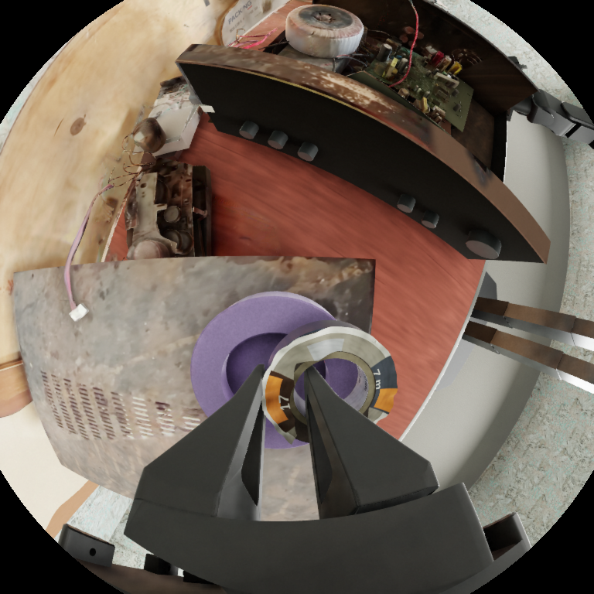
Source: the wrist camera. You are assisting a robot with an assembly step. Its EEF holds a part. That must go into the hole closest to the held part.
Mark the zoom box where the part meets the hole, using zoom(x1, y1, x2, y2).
zoom(130, 170, 480, 520)
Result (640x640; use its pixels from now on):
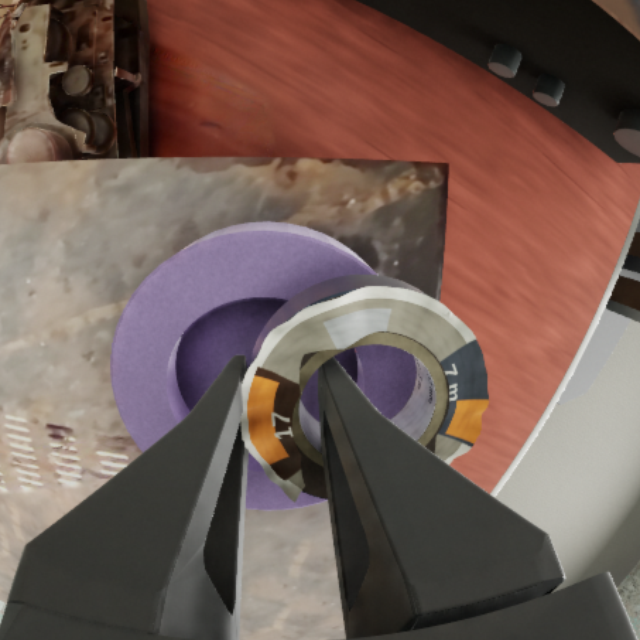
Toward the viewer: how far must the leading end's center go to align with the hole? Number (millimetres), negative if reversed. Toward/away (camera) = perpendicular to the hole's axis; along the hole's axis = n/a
-6.8
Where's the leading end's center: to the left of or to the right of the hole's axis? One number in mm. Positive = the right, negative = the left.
+27.8
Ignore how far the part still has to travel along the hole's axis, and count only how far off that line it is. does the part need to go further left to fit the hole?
yes
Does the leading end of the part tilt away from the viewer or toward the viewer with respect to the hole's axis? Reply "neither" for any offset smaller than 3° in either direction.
neither
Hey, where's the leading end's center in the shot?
[358, 379]
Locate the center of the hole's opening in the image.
[264, 393]
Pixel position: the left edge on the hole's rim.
[168, 401]
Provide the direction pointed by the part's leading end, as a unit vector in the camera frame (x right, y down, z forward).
[-0.04, -0.09, 1.00]
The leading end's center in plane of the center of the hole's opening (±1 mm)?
no
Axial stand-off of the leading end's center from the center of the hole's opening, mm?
12.6 mm
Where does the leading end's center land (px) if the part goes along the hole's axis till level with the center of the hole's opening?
[351, 362]
